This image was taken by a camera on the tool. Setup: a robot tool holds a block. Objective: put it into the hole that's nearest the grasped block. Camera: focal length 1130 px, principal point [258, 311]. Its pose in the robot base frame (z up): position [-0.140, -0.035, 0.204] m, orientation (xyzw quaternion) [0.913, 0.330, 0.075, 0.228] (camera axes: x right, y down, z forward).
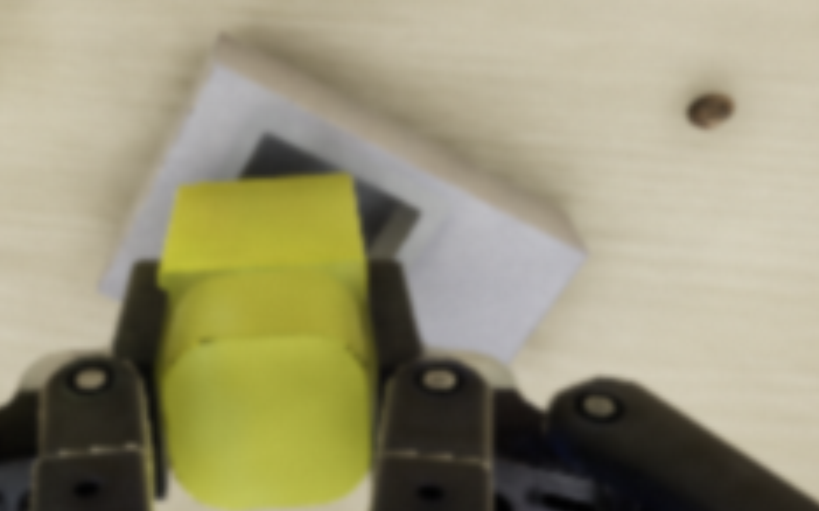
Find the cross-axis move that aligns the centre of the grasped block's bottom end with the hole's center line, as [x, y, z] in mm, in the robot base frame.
[3.1, 5.3, 0.0]

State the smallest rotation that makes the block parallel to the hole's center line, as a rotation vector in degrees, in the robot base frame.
[1, 1, 0]

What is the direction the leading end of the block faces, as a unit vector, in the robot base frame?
[0.02, -0.02, -1.00]

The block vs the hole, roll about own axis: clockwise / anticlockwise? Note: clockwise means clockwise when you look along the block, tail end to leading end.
anticlockwise

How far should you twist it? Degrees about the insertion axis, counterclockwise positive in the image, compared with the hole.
-32

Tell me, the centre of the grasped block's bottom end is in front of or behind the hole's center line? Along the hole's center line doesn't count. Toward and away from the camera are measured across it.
behind

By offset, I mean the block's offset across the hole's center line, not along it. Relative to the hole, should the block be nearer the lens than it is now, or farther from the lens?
Nearer

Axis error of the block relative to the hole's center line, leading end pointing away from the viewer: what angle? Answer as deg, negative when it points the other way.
+2

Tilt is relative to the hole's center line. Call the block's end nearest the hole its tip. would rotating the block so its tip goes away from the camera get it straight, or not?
no

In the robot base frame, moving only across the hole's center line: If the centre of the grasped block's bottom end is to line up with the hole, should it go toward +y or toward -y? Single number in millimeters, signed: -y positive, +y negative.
-5.3

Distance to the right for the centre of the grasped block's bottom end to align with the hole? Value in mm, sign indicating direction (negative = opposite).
+5.8

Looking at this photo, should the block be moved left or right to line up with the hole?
It should be moved right.

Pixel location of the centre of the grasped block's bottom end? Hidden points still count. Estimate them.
[270, 258]

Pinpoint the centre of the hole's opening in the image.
[301, 245]

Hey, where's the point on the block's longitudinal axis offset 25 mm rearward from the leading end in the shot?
[269, 319]

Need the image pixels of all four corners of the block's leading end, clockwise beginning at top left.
[177, 185], [351, 172], [358, 328], [195, 338]

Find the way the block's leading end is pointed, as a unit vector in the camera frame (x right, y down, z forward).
[0.01, -0.44, 0.90]

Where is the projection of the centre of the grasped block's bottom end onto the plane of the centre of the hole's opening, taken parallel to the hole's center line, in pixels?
[270, 255]

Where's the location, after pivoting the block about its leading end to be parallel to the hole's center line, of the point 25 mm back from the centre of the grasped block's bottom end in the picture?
[269, 323]
